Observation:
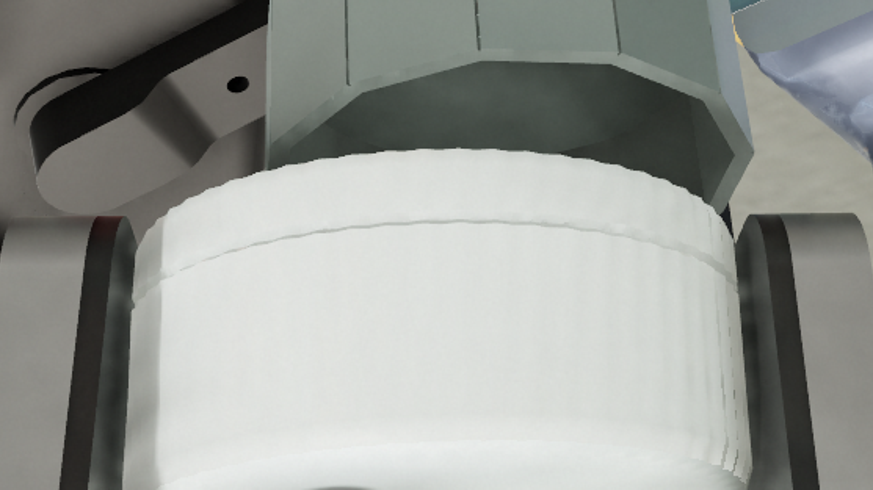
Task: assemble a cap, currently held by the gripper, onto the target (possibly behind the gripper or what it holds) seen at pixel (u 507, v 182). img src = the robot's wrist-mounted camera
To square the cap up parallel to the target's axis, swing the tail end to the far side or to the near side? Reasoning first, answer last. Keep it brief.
If it were straight, the cap would be seen about 64° from end-on
It's seen about 71° from end-on
Its tail end leans 71 - 64 = 7° to the far side, so its leading end points to the near side
=> Near side

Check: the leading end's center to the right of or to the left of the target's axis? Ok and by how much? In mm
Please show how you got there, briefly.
Leading end at (437, 258), target at (507, 182)
Gap along the axis ≈ 6.0 mm
Pushed straight on, it lands at (434, 183)
Its miss has a component of 73.0 px left
Scale that way ≈ 14.01 px/mm
Offset = 73.0 / 14.01 = 5.2 mm
=> 5.2 mm left

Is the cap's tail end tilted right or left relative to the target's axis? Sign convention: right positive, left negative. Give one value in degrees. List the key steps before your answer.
Leading end at (437, 258)
10 mm back along its center line: (440, 401)
If it were straight, that would be at (442, 395)
The difference has a component of 3.2 px left
At about 15.05 px/mm, that's 3.2 / 15.05 = 0.2 mm
Its tail end leans asin(0.2 / 10) = 1° that way, so its leading end points right
=> -1
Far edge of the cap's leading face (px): (447, 341)
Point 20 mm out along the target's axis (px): (525, 451)
